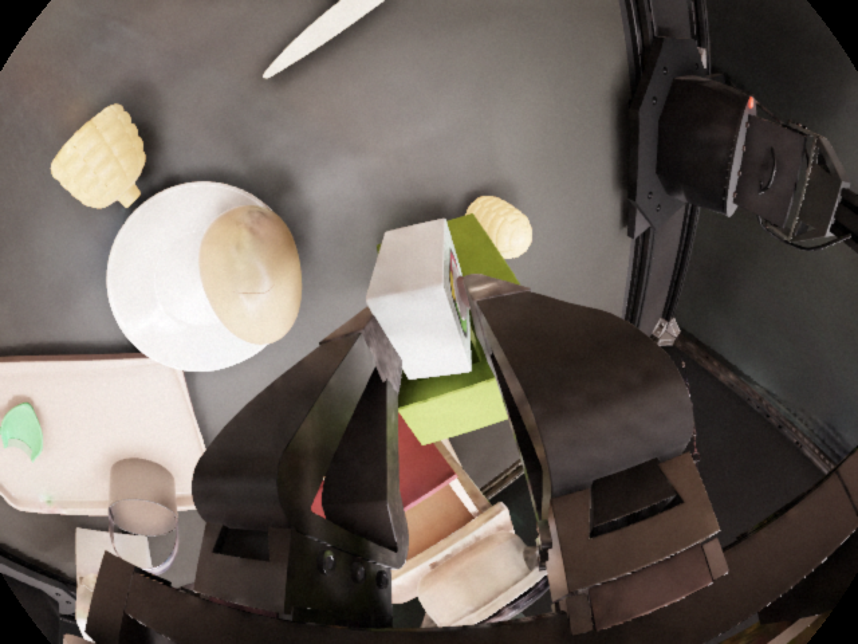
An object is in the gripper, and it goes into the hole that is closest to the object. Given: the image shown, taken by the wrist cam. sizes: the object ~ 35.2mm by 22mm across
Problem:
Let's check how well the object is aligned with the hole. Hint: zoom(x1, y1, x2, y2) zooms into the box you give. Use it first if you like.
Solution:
zoom(310, 180, 560, 430)
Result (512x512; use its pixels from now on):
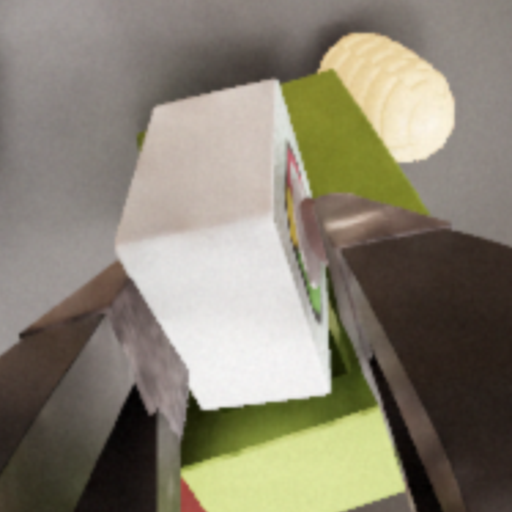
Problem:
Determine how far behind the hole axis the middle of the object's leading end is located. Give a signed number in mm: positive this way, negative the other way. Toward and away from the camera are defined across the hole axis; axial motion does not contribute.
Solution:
-5.4
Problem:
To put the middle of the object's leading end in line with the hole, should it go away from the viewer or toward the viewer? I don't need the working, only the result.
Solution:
away
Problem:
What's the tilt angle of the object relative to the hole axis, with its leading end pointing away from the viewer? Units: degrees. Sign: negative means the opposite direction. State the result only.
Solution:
-1
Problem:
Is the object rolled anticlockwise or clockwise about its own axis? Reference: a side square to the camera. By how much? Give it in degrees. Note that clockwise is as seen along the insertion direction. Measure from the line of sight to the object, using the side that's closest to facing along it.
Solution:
clockwise, 17 degrees
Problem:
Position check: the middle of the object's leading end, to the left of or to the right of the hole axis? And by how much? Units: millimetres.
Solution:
right, 0.3 mm
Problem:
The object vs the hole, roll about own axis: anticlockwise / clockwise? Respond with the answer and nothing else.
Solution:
clockwise
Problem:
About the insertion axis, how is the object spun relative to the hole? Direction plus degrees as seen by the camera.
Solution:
CW 14°
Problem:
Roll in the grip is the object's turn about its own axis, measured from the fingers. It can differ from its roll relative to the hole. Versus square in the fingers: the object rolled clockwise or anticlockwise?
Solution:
clockwise
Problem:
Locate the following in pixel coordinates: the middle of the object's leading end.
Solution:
(269, 322)
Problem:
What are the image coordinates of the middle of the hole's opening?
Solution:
(264, 315)
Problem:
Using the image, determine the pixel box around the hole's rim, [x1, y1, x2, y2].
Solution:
[190, 232, 355, 415]
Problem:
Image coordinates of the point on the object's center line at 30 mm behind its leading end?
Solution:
(216, 186)
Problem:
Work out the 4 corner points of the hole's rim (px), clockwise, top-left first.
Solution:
(190, 270), (302, 232), (355, 370), (217, 415)
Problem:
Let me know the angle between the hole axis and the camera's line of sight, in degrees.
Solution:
44 degrees
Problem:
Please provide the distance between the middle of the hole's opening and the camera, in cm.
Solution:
12.7 cm
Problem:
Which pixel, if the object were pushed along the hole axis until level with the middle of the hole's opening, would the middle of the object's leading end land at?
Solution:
(273, 335)
